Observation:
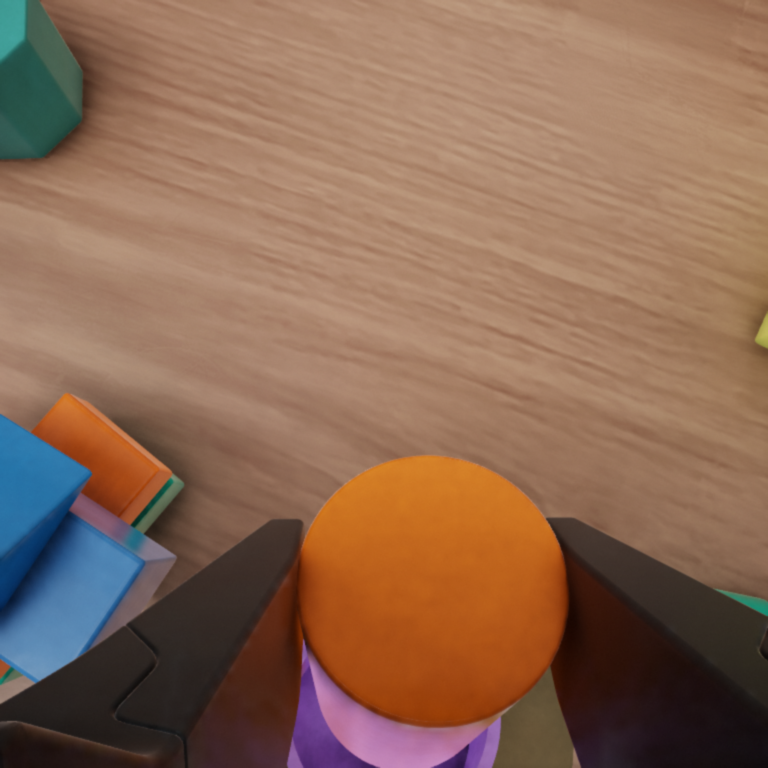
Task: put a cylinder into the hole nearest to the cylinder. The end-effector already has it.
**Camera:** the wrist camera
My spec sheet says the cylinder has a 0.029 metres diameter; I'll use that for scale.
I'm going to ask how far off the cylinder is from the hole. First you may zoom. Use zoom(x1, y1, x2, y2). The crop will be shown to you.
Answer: zoom(200, 308, 660, 768)
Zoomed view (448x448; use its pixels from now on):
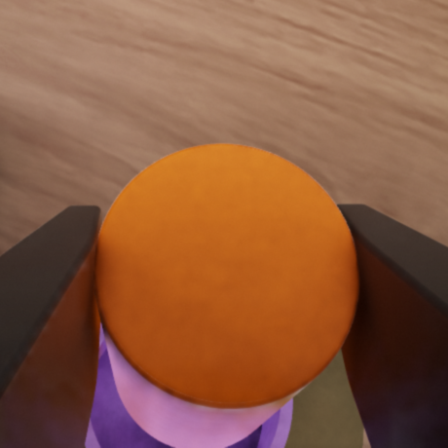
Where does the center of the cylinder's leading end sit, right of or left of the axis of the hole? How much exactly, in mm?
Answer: 1.5 mm right
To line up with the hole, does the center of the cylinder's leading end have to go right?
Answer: no
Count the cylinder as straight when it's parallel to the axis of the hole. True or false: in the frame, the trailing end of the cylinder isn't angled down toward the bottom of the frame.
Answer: False
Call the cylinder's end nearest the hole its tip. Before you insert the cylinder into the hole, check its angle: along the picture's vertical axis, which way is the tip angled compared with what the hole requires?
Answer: Up
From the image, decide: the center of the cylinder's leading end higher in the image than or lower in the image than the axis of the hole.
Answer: higher
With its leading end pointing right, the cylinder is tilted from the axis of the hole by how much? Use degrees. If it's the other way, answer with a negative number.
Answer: 5.3
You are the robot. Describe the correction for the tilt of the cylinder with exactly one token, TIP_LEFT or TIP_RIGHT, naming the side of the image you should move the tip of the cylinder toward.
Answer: TIP_LEFT
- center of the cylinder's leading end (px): x=198, y=358
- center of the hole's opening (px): x=185, y=392
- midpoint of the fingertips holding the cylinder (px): x=199, y=245
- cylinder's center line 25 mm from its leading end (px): x=207, y=329
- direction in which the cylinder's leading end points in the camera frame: [-0.03, 0.46, 0.89]
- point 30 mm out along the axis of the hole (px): x=213, y=353
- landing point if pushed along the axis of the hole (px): x=193, y=365
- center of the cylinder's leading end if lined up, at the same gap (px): x=189, y=386
